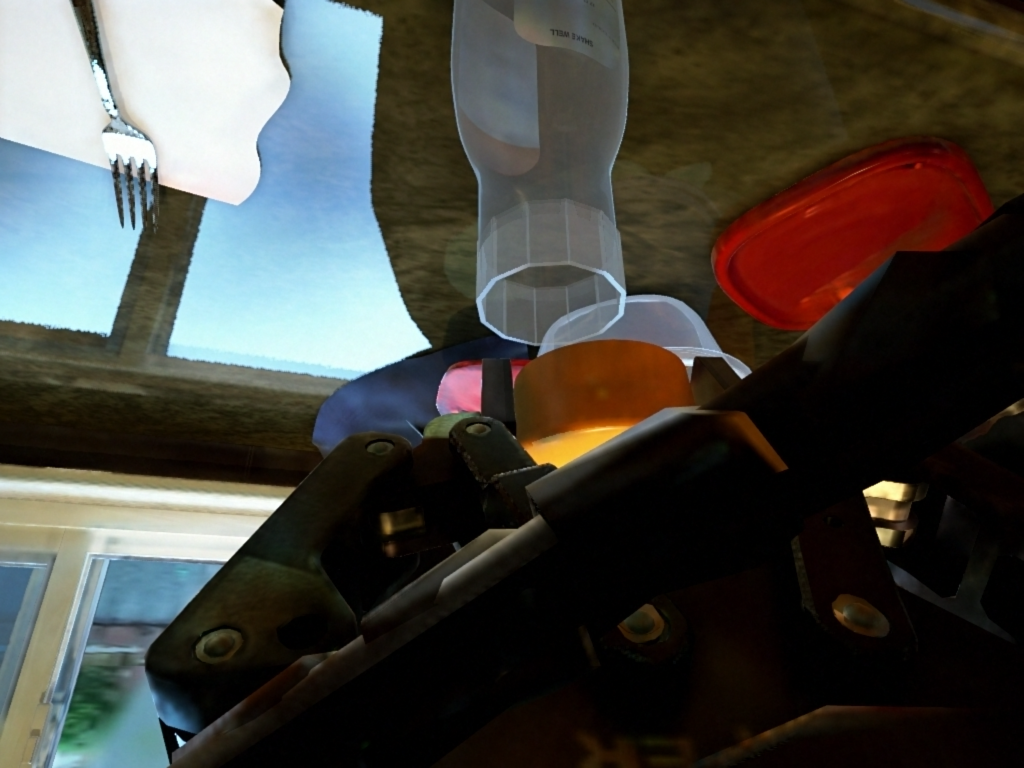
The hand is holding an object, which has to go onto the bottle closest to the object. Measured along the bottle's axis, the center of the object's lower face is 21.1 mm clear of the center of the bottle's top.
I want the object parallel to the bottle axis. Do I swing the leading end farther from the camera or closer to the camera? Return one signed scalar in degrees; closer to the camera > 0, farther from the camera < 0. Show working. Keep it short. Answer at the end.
If it were straight, the object would be seen about 63° from end-on
It's seen about 63° from end-on
Its tail end leans 63 - 63 = 0°
Final answer: 0
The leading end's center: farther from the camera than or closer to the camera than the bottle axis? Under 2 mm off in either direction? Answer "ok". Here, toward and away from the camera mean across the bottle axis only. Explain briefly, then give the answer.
Leading end at [599, 382], bottle at [551, 307]
Gap along the axis ≈ 21.1 mm
Pushed straight on, it lands at [594, 315]
Its miss has a component of 11.8 px farther from the camera
Scale that way ≈ 2.01 px/mm
Offset = 11.8 / 2.01 = 5.9 mm
Final answer: farther
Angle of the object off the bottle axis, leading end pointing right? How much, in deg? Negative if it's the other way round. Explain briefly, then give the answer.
Leading end at [599, 382]
10 mm back along its center line: [602, 417]
If it were straight, that would be at [601, 417]
The difference has a component of 0.7 px right
At about 3.93 px/mm, that's 0.7 / 3.93 = 0.2 mm
Its tail end leans asin(0.2 / 10) = 1° that way, so its leading end points left
Final answer: -1
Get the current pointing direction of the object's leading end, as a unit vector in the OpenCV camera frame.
[-0.03, -0.89, 0.45]
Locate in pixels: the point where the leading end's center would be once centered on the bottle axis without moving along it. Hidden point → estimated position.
[554, 375]
